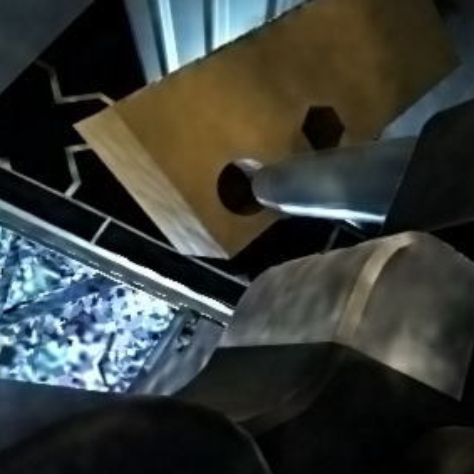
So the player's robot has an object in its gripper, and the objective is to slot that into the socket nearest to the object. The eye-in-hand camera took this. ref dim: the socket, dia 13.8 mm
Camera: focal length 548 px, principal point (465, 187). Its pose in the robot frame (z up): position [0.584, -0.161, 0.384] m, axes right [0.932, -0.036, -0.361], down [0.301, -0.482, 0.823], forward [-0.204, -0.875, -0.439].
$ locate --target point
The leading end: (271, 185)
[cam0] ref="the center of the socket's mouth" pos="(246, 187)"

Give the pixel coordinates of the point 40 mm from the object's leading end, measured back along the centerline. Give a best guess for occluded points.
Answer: (382, 181)
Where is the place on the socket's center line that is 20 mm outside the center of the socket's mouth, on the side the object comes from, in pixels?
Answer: (288, 183)
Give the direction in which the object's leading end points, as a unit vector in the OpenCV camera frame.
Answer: [-0.71, 0.01, 0.70]
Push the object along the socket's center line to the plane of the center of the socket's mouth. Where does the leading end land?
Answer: (239, 188)
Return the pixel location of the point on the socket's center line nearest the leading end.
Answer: (278, 184)
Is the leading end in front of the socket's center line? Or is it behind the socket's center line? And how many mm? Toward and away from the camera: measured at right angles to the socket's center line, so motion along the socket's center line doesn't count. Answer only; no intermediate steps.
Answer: in front, 1.6 mm
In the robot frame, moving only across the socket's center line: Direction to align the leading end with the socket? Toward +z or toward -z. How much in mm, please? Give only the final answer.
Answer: -z, 1.1 mm
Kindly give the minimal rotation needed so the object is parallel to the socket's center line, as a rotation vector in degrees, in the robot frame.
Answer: [-1, 2, -1]
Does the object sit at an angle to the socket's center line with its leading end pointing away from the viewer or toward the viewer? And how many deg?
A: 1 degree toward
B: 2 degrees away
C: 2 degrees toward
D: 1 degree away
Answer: B
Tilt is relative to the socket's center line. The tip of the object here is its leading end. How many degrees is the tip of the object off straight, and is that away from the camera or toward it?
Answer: 2°, away from the camera
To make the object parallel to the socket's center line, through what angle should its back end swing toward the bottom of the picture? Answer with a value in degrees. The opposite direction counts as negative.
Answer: -1
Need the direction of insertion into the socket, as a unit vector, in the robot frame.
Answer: [-0.81, -0.59, 0.00]
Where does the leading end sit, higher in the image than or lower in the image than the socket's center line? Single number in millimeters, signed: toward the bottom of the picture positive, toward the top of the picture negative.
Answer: 0.1
